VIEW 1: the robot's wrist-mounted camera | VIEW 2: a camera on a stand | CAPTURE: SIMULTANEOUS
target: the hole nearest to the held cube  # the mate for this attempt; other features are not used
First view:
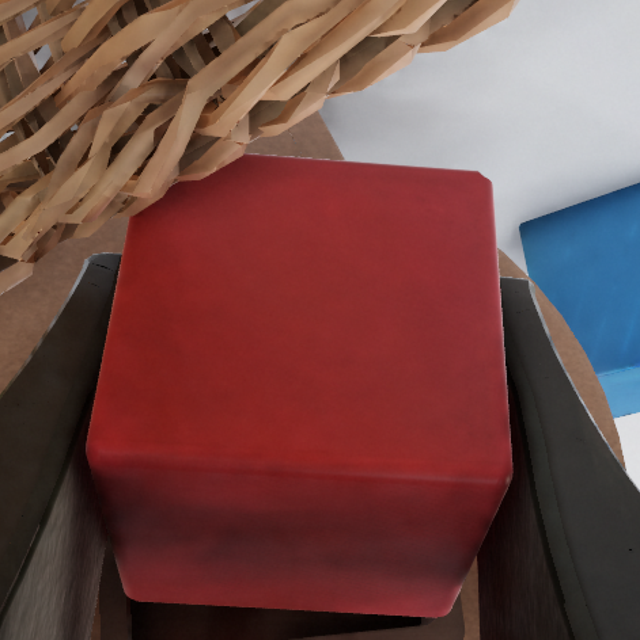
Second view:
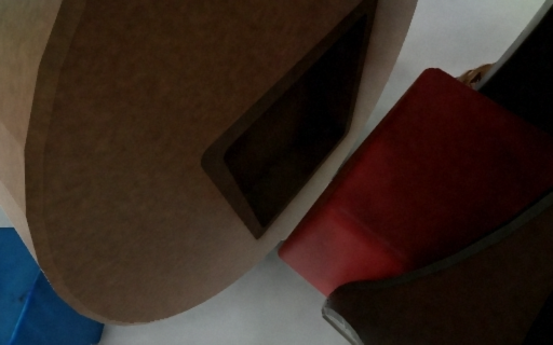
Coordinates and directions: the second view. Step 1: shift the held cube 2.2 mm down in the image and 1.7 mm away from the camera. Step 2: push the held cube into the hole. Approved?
No. That move goes the wrong way. Tilt the held cube's tail end 5.3° up in the image and 12.5° toward the camera, pivoting on its leading end. Twist it 9.3° counterclockwise, as seen from its tail end. Move the held cube 2.2 mm up in the image and 1.7 mm away from the camera. Then guide it straight in.

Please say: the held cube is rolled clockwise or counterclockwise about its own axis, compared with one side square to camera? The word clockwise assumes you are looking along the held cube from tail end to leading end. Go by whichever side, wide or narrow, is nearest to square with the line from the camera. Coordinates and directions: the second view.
clockwise
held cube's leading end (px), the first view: x=296, y=467
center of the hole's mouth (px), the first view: x=274, y=485
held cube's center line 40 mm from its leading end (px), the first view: x=310, y=330
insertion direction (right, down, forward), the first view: [-0.13, 0.37, 0.92]
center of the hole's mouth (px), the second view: x=305, y=140
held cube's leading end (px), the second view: x=341, y=171
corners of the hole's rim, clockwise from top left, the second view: x=220, y=155, x=368, y=9, x=344, y=133, x=263, y=229
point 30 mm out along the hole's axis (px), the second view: x=396, y=195
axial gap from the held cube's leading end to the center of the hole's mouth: 14.8 mm
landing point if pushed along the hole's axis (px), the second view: x=300, y=145
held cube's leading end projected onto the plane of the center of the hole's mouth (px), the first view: x=289, y=486

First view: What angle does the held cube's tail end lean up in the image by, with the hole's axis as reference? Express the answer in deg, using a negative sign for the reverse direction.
13.3
